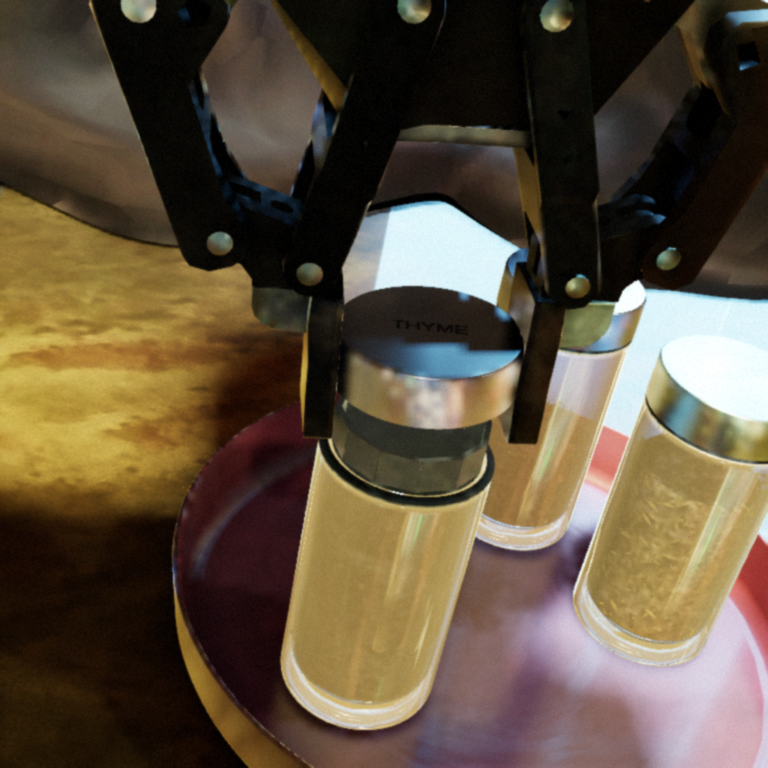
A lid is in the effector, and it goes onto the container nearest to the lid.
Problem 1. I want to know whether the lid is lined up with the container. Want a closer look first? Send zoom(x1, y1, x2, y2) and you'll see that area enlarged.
zoom(290, 240, 570, 520)
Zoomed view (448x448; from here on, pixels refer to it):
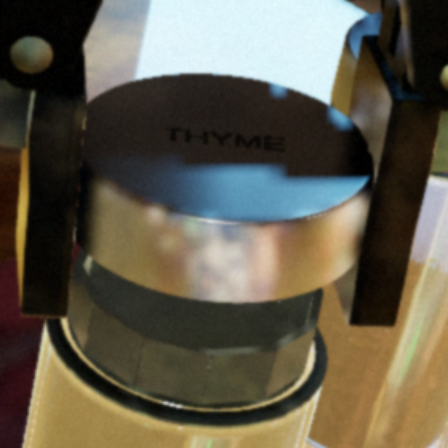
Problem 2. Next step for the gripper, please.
Tilt the lid's rear end 5.4 degrees right, pivoting on its leading end. Shift the lid 2 mm away from the camera. Then guide it straight on.
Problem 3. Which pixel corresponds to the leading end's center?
(214, 217)
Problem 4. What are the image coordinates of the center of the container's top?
(199, 277)
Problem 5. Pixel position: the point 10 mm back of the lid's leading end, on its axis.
(221, 157)
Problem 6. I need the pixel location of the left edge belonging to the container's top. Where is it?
(75, 248)
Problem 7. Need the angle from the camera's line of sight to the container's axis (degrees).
56.5
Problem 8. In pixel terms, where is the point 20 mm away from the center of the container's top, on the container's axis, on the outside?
(226, 163)
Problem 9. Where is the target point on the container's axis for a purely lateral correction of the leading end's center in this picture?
(215, 212)
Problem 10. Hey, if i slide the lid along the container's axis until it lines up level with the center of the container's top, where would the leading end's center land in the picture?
(199, 283)
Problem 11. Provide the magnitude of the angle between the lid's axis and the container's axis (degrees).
5.4
